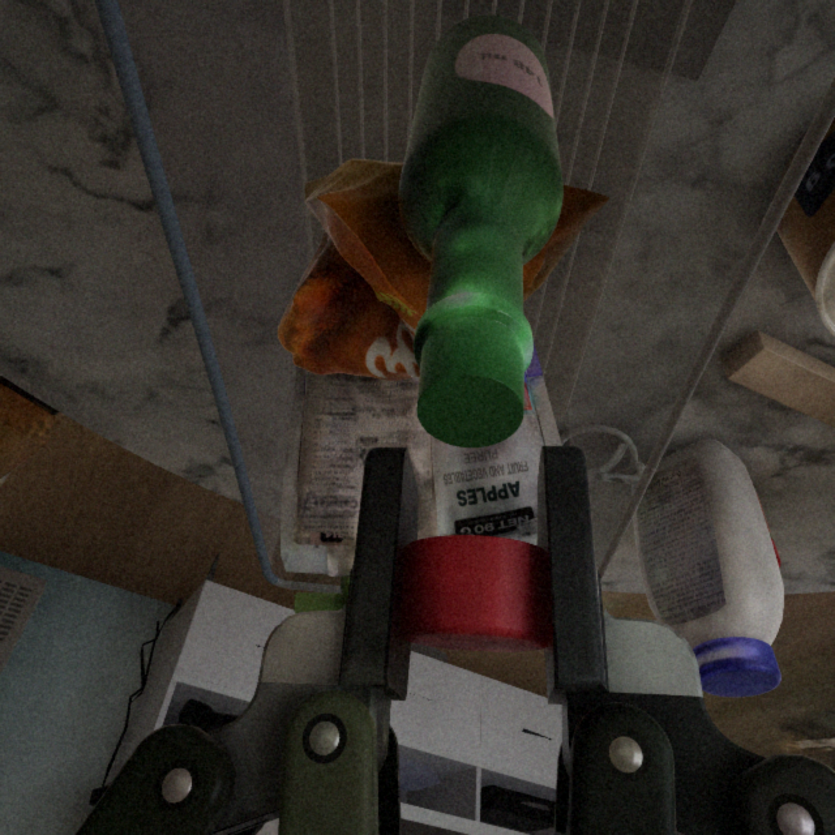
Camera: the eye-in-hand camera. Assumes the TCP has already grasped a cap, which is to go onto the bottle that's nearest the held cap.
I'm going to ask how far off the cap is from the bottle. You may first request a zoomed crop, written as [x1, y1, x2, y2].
[300, 290, 750, 740]
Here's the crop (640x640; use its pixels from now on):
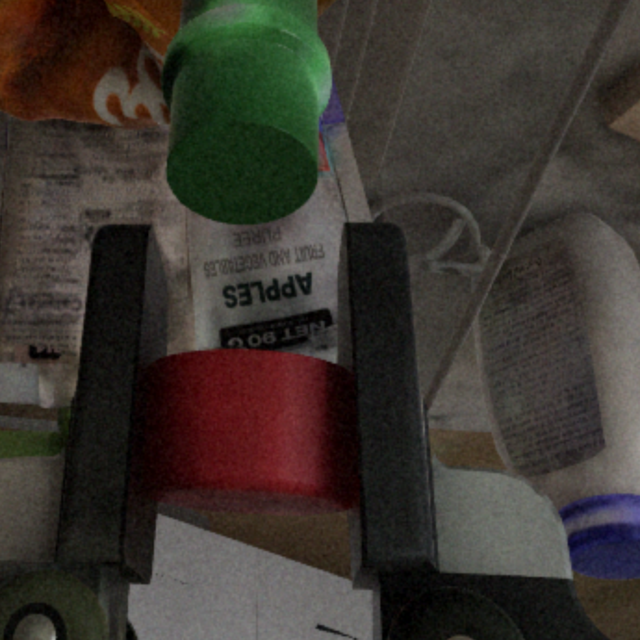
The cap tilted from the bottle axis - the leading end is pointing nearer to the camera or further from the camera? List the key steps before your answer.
If it were straight, the cap would be seen about 59° from end-on
It's seen about 76° from end-on
Its rear end leans 76 - 59 = 17° further from the camera, so its leading end points nearer to the camera
Answer: nearer
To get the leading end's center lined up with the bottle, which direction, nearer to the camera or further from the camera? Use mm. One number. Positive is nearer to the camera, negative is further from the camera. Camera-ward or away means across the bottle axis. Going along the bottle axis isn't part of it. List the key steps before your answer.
Leading end at (248, 376), bottle at (241, 176)
Gap along the axis ≈ 30.9 mm
Pushed straight on, it lands at (255, 180)
Its miss has a component of 3.7 px further from the camera
Scale that way ≈ 4.91 px/mm
Offset = 3.7 / 4.91 = 0.8 mm
Answer: +0.8
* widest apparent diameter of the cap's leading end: 208 px
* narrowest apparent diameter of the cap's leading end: 50 px
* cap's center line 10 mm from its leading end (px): (246, 465)
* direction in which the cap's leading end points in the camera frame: [0.07, -0.90, 0.43]
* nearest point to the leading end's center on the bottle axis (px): (232, 371)
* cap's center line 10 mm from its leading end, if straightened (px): (246, 456)
